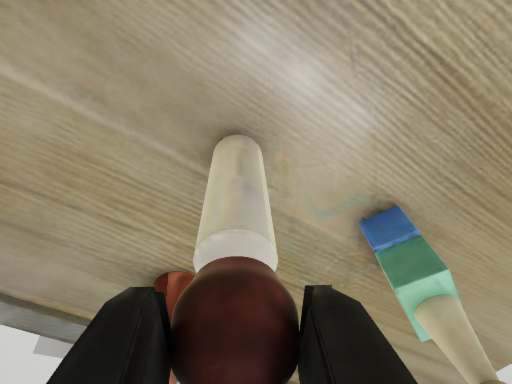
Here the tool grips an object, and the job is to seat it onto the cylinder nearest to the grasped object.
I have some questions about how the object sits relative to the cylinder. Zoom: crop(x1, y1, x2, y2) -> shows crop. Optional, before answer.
crop(70, 60, 370, 360)
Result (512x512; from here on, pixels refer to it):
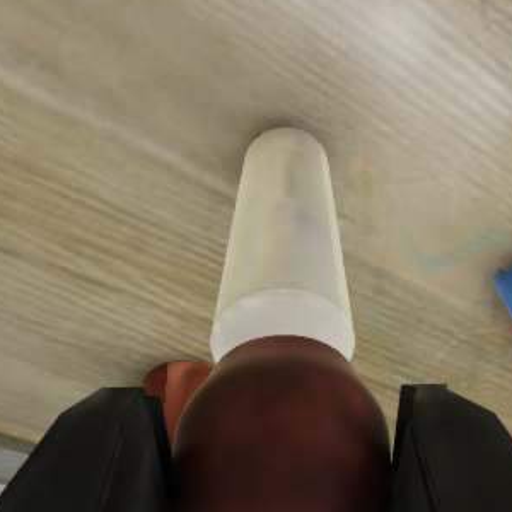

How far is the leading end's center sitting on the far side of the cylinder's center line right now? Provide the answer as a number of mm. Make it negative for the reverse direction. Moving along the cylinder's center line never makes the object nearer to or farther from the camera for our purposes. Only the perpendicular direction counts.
-7

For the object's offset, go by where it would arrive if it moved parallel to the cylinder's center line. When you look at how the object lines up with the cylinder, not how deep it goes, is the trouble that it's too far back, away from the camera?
No

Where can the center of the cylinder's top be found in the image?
(282, 349)

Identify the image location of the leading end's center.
(283, 389)

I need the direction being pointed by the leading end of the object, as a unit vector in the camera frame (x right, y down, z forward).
[-0.04, -0.52, 0.85]

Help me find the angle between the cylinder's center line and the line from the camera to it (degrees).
45°

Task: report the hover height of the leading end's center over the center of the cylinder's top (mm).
16 mm

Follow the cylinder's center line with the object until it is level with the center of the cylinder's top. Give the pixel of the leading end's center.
(284, 324)
